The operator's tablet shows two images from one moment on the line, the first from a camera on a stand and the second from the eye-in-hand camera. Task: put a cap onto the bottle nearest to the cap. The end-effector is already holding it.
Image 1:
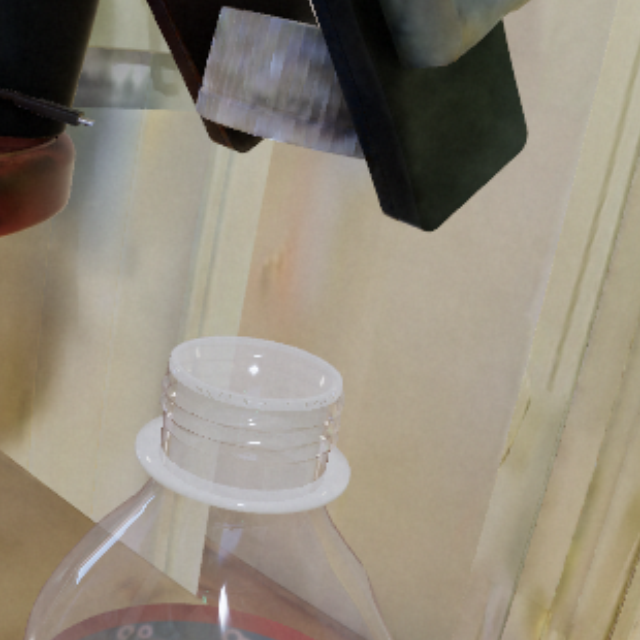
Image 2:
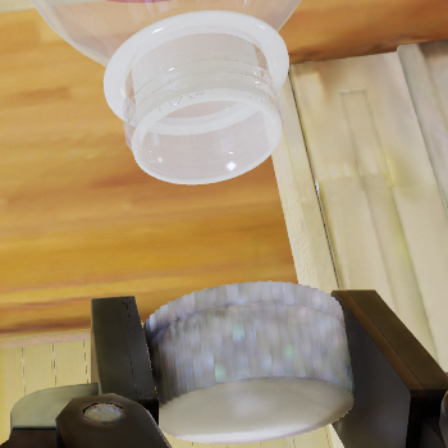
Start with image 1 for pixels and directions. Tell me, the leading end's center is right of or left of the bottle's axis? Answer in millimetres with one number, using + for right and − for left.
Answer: 0.5

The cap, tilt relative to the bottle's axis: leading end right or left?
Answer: Left

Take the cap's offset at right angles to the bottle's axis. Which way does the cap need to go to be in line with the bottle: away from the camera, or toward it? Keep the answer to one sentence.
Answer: It needs to go toward the camera.

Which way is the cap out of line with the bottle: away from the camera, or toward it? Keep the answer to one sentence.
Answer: It is out of line away from the camera.
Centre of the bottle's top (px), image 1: [257, 366]
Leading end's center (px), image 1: [305, 134]
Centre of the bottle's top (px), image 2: [207, 143]
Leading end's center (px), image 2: [240, 323]
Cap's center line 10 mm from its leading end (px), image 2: [248, 384]
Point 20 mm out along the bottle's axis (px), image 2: [224, 245]
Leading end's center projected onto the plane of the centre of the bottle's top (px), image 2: [210, 147]
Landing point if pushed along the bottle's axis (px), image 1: [261, 363]

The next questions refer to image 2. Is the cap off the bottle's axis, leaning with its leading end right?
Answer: Yes

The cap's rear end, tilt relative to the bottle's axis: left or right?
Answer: Left
